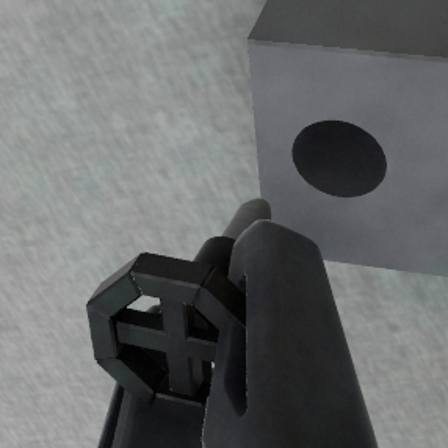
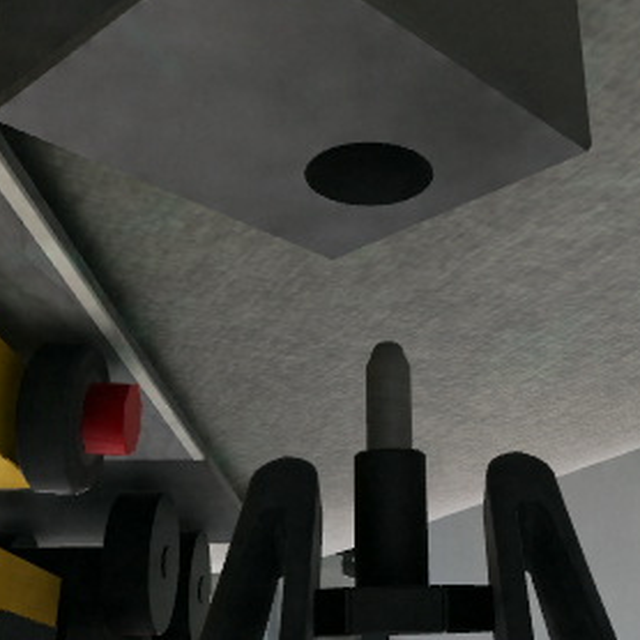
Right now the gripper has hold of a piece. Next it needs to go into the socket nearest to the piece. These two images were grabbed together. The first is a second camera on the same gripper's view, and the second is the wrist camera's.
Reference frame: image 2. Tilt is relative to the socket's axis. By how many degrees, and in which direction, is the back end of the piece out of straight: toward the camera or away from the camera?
6°, away from the camera
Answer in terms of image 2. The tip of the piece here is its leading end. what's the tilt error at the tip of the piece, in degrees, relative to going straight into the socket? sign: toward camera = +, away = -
+6°
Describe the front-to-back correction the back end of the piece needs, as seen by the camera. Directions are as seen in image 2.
Leaning toward the camera
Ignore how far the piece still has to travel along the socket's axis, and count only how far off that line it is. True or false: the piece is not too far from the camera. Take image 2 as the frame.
False
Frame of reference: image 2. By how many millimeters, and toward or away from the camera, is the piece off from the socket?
6.9 mm away from the camera.
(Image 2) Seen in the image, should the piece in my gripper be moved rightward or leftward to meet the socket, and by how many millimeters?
Leftward, 1.7 mm
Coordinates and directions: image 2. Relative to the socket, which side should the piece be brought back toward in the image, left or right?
Left
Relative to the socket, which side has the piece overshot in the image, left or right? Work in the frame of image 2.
Right
